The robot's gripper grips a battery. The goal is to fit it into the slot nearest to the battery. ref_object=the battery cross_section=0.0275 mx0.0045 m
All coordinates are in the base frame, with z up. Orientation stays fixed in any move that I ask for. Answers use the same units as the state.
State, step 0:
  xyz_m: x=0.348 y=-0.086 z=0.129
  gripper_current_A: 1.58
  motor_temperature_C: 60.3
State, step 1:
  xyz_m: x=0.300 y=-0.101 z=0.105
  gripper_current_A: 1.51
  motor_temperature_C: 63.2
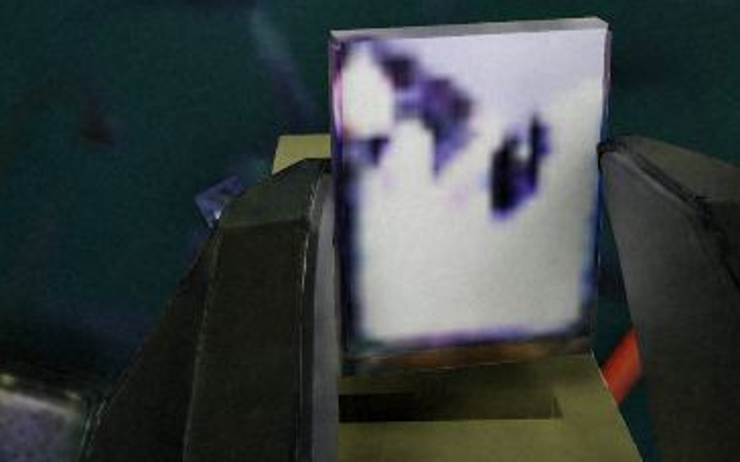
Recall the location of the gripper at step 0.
x=0.348 y=-0.086 z=0.129
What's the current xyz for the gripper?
x=0.300 y=-0.101 z=0.105
